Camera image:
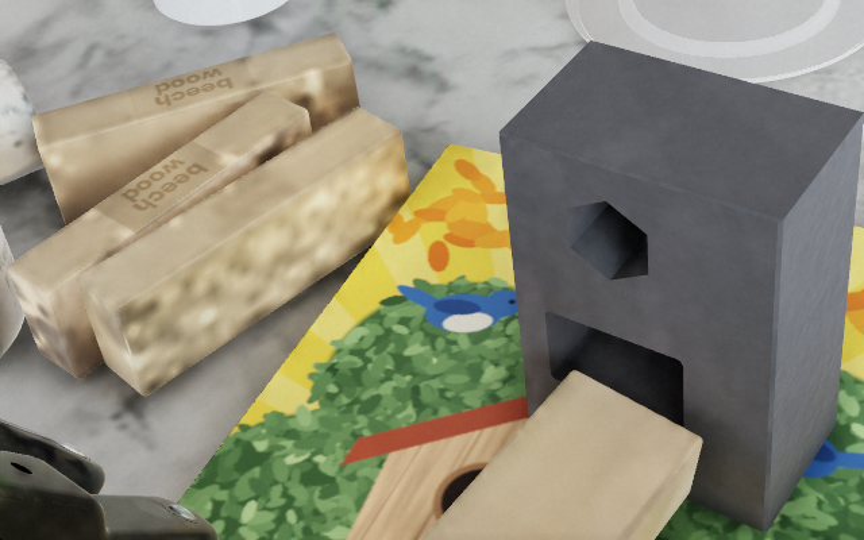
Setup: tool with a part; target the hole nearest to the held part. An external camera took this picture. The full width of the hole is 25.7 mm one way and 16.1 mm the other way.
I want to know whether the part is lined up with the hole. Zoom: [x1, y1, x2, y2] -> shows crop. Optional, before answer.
[480, 180, 840, 540]
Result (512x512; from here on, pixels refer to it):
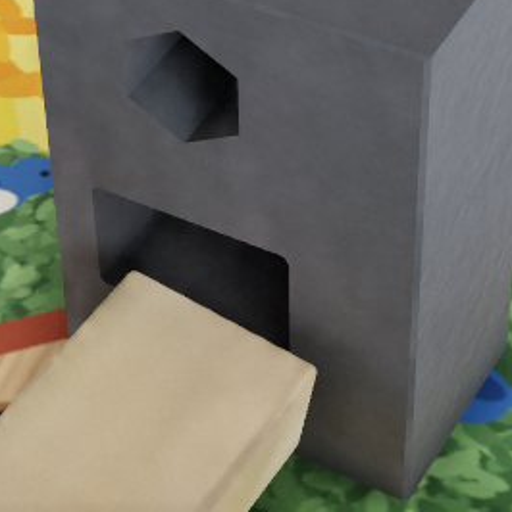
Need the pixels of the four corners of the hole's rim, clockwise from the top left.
(91, 185), (289, 258), (289, 355), (100, 280)
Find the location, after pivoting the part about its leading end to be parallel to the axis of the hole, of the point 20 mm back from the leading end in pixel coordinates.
(128, 471)
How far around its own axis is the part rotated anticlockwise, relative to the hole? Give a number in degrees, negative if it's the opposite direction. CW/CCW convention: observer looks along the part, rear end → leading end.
-9
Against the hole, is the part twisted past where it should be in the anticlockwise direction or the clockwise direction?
clockwise
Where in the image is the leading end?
(216, 354)
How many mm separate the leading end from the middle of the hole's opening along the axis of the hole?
4.3 mm
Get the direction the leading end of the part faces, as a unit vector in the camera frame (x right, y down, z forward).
[0.58, -0.57, 0.58]
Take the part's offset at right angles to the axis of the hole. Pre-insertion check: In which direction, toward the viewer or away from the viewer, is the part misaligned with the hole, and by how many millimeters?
Away from the viewer, 4.3 mm
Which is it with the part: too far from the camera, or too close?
Too far from the camera, 4.3 mm.
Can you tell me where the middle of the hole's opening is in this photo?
(190, 270)
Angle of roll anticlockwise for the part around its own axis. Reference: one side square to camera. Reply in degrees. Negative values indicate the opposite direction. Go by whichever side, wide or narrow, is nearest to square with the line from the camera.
+16
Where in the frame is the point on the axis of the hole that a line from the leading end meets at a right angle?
(171, 293)
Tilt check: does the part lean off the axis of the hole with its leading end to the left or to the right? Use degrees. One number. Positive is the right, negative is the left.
+1
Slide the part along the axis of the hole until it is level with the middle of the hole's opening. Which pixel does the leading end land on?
(234, 331)
